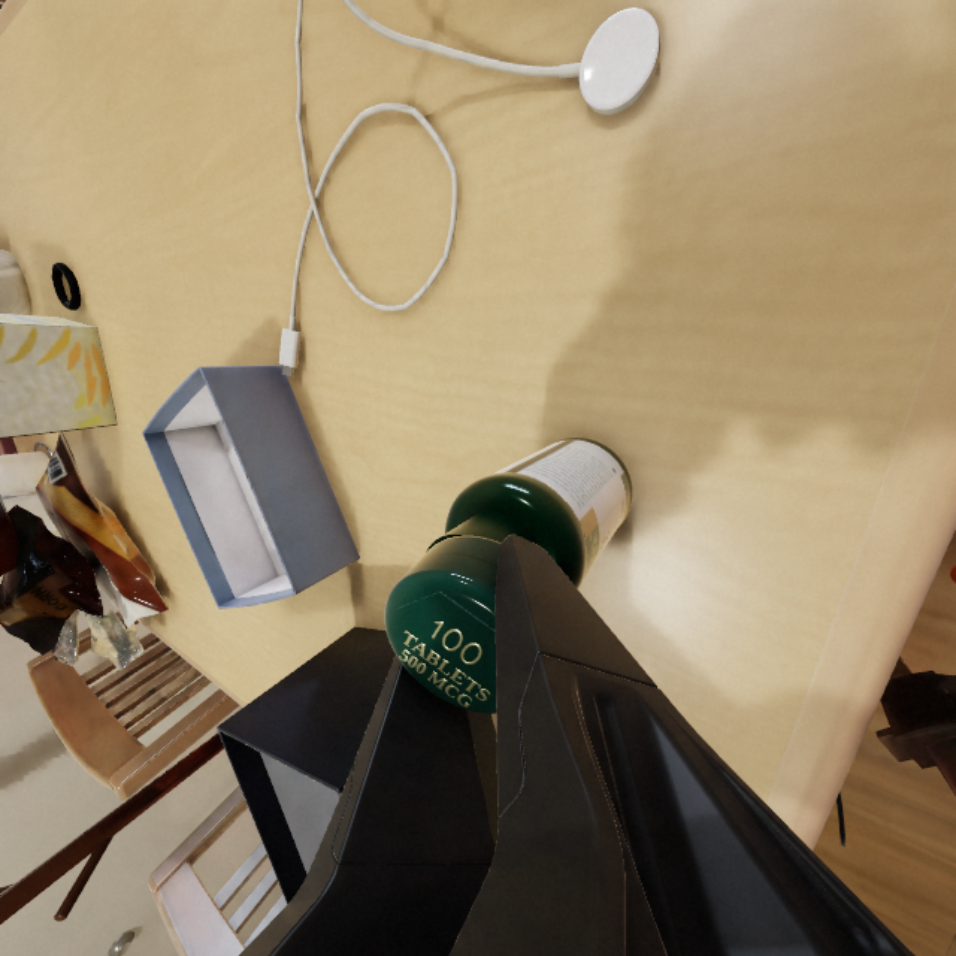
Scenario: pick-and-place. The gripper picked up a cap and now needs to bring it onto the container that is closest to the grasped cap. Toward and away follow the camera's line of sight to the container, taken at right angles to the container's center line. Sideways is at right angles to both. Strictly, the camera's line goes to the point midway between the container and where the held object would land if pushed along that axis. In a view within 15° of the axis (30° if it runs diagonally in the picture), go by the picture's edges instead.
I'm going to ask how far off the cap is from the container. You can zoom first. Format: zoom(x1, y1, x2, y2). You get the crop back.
zoom(400, 480, 700, 780)
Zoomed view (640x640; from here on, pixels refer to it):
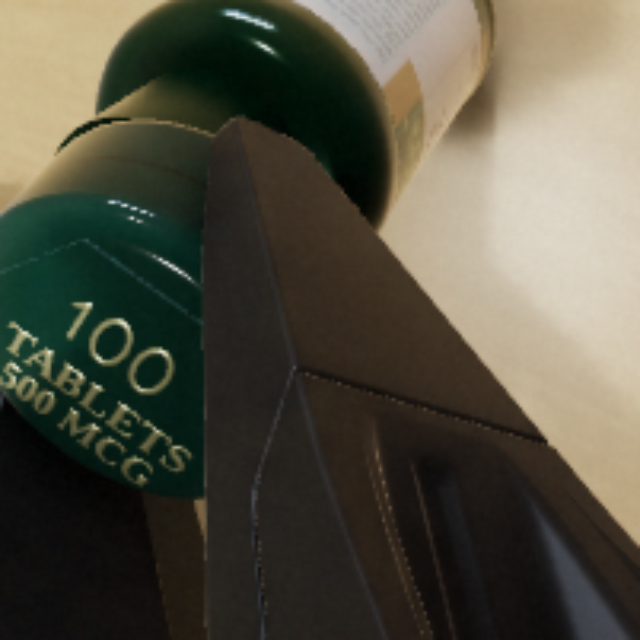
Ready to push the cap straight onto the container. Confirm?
Not yet. Tilt the cap's tail end 11° toward the top of the picture, pivoting on its leading end. Move the cap 6.3 mm toward the top of the picture and 6.0 mm further from the camera. Then slide it straight on.
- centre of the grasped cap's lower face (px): (179, 258)
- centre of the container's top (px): (139, 227)
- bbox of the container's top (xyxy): [47, 117, 245, 333]
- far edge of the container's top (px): (82, 282)
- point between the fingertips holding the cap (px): (147, 236)
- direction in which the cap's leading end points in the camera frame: [0.38, -0.37, 0.85]
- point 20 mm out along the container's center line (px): (43, 310)
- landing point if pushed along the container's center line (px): (196, 241)
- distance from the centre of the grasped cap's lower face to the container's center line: 8.7 mm
